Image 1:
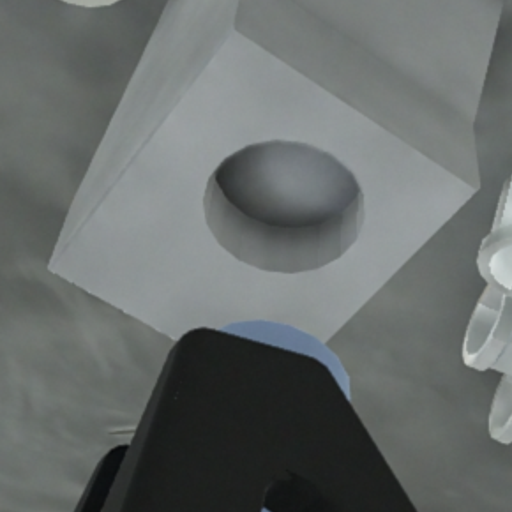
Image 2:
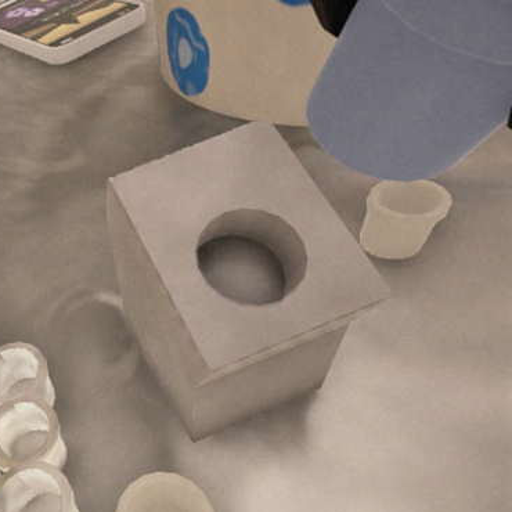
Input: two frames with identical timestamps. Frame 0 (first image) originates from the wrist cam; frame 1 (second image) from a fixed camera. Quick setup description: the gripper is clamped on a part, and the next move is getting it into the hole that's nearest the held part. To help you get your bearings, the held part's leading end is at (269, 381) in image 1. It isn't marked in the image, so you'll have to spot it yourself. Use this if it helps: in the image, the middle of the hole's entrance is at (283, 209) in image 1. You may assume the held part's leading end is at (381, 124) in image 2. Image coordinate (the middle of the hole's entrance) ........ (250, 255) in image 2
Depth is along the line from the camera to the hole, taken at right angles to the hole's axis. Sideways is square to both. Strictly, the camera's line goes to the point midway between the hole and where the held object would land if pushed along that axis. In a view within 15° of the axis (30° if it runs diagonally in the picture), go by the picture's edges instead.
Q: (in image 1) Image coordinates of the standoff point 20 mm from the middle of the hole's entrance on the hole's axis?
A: (271, 310)

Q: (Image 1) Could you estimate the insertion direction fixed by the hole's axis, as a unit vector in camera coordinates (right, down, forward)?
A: [0.04, -0.59, 0.81]

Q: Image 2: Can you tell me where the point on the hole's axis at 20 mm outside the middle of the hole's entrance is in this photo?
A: (295, 190)

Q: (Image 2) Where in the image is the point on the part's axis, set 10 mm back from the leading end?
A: (455, 31)

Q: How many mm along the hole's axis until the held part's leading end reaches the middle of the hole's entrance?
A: 35.4 mm

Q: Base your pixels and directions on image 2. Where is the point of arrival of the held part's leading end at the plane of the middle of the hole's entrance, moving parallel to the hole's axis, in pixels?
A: (265, 267)

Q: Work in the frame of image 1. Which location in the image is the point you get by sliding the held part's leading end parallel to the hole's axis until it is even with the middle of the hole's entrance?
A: (291, 186)

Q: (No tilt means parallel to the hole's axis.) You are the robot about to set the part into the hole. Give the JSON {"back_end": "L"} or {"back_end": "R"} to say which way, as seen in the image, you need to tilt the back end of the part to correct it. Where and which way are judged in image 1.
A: {"back_end": "R"}

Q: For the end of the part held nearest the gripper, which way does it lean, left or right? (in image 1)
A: left

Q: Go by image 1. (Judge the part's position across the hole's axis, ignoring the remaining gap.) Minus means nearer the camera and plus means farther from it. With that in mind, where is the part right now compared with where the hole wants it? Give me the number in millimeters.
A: -3.6 mm

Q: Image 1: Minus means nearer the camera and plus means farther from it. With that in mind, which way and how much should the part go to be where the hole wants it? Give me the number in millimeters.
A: +3.6 mm

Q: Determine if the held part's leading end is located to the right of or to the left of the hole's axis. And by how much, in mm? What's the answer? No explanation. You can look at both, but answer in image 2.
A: Right, 3.6 mm

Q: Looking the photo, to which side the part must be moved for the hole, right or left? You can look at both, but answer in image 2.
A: Left
